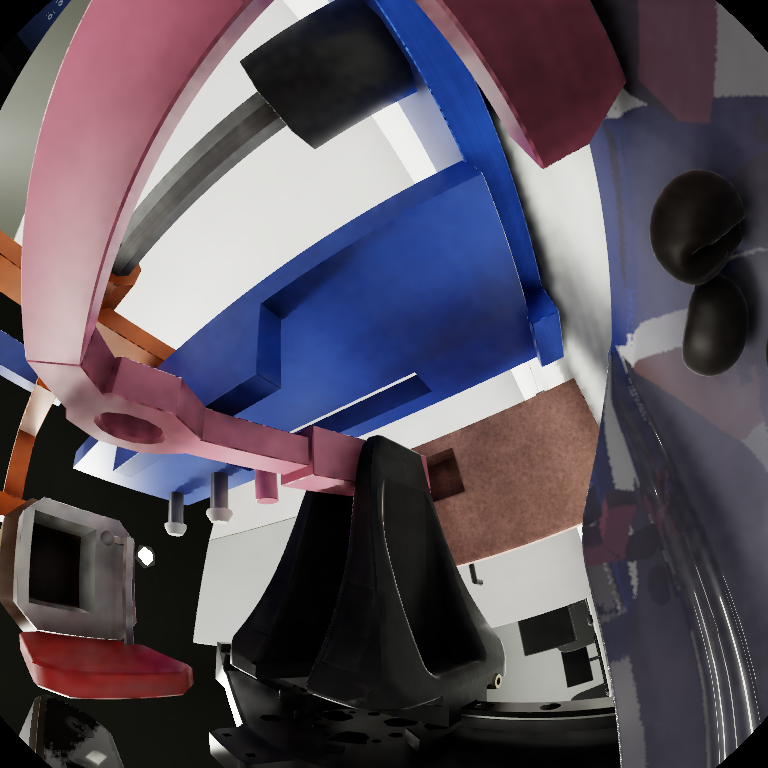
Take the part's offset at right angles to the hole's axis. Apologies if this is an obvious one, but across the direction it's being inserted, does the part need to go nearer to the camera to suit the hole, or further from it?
nearer
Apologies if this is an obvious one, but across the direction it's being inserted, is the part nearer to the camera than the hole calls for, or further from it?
further
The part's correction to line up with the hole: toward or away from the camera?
Toward
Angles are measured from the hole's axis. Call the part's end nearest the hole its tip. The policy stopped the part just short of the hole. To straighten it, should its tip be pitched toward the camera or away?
Its tip should be pitched away from the camera.
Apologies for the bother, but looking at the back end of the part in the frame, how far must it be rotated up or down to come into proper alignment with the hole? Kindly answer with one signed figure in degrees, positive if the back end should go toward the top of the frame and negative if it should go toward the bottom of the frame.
+10°
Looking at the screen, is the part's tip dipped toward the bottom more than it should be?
No
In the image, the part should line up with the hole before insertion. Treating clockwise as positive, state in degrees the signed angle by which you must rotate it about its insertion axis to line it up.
-7°
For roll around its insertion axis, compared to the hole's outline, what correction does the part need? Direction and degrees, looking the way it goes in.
Counterclockwise 7°
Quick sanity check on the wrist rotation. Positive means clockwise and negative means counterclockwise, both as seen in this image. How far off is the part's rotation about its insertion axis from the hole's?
7°
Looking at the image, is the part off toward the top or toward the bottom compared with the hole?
It's off toward the bottom of the image.
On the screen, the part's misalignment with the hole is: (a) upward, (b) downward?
(b) downward
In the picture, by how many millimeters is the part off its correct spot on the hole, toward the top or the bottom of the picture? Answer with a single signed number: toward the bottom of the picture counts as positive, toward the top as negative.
+4.4 mm
